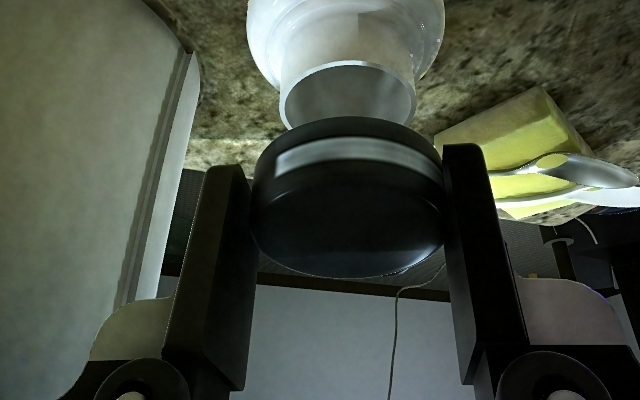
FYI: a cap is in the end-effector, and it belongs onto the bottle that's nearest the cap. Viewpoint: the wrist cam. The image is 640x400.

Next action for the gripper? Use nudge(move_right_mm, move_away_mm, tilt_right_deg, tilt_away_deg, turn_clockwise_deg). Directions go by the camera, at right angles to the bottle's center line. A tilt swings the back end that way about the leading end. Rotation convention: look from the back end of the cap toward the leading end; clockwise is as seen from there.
nudge(0.5, -1.6, 0, 7, 0)
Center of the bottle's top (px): (347, 111)
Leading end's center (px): (347, 182)
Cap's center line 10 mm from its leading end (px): (348, 221)
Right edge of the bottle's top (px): (417, 108)
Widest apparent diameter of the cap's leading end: 189 px
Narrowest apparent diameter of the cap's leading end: 115 px
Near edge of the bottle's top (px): (345, 59)
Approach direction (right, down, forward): [0.00, -0.88, 0.47]
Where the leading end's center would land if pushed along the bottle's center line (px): (345, 115)
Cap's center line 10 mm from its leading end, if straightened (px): (349, 224)
